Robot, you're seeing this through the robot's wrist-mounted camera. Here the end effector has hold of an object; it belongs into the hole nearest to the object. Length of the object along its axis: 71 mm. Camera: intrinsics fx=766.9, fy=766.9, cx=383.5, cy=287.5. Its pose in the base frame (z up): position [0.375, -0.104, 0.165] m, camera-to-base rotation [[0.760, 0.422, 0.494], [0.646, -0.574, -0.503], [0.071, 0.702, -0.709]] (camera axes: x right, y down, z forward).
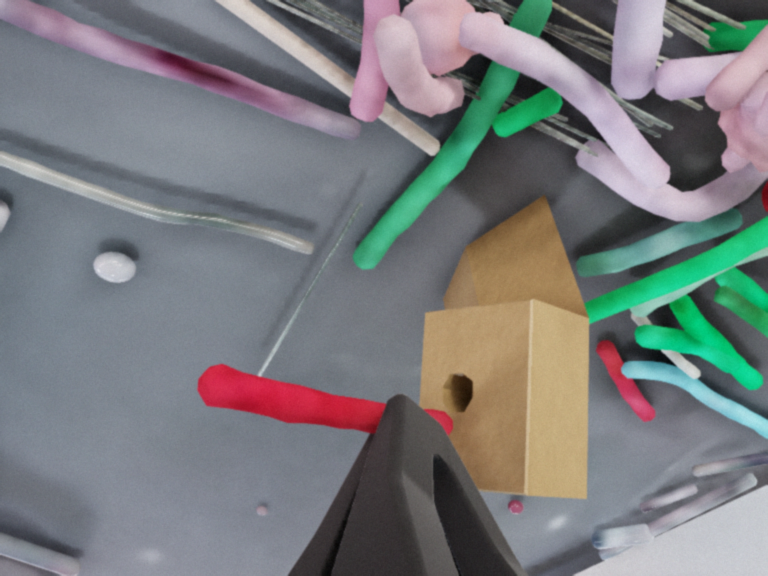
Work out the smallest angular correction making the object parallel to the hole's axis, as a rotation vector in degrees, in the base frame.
[2, -5, 9]
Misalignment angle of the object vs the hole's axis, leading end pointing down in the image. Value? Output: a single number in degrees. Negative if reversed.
1
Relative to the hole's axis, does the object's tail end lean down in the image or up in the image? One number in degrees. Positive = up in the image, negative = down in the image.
1
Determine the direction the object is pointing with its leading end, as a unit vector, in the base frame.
[0.92, -0.16, -0.36]
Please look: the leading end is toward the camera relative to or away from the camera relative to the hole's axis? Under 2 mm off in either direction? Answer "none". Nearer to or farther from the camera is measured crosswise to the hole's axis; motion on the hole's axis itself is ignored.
none
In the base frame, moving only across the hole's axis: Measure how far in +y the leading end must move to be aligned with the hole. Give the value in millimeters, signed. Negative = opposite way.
4.7
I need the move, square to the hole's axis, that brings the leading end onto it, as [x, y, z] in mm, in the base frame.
[-1.6, 4.7, -5.7]
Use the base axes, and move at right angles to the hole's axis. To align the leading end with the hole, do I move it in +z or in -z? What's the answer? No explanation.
-z
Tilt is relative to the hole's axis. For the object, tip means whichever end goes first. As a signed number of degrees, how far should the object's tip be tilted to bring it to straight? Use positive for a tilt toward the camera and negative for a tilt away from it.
+10°
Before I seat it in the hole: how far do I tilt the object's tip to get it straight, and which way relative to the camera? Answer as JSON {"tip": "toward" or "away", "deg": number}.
{"tip": "toward", "deg": 10}
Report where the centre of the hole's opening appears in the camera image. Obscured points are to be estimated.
[457, 392]
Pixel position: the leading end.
[445, 425]
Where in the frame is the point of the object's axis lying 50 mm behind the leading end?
[297, 399]
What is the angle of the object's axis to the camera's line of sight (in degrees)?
31°
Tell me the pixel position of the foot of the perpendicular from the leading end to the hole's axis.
[451, 391]
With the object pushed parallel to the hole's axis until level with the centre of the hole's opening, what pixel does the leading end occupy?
[451, 426]
